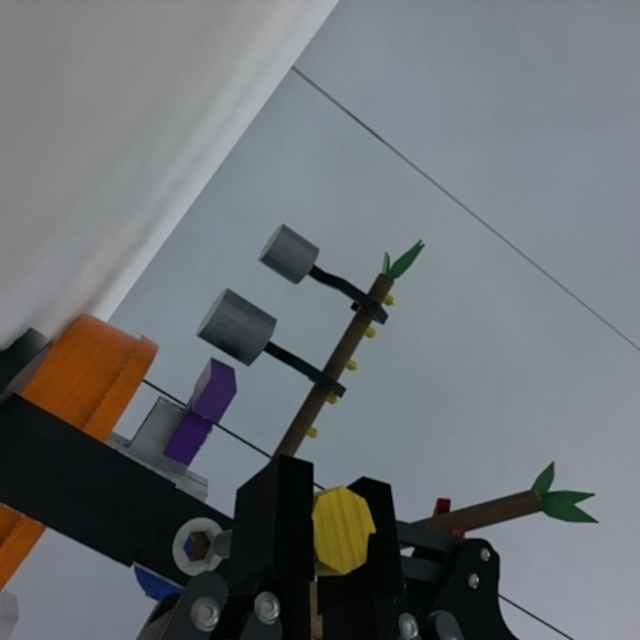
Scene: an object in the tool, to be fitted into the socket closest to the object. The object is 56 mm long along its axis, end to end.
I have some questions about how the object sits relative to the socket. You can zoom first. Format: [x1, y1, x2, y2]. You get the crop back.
[180, 500, 280, 600]
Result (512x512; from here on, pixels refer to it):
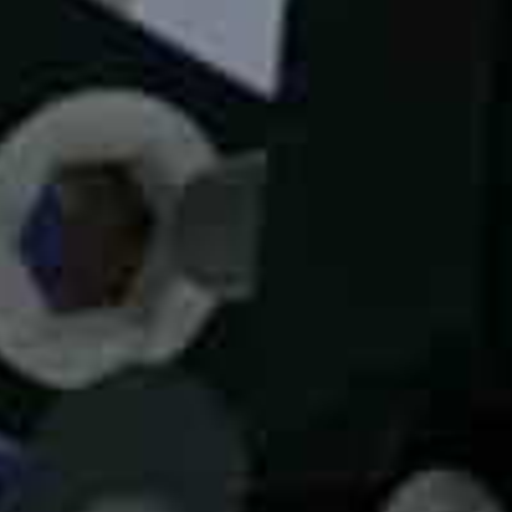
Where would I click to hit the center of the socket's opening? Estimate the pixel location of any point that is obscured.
(101, 237)
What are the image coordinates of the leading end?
(194, 232)
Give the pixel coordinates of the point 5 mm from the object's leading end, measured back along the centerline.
(235, 226)
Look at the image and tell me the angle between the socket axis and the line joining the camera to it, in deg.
18
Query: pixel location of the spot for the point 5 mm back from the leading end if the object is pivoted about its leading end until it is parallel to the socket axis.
(228, 236)
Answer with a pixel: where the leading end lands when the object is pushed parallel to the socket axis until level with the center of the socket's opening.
(161, 228)
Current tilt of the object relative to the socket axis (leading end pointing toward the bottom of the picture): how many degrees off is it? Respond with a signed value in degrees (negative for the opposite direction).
6
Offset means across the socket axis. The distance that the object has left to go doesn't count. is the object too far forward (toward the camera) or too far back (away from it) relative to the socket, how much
too far back, 3 mm
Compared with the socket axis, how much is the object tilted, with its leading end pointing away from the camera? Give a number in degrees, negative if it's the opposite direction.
-3
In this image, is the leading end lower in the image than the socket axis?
no
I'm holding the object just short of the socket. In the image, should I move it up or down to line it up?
down
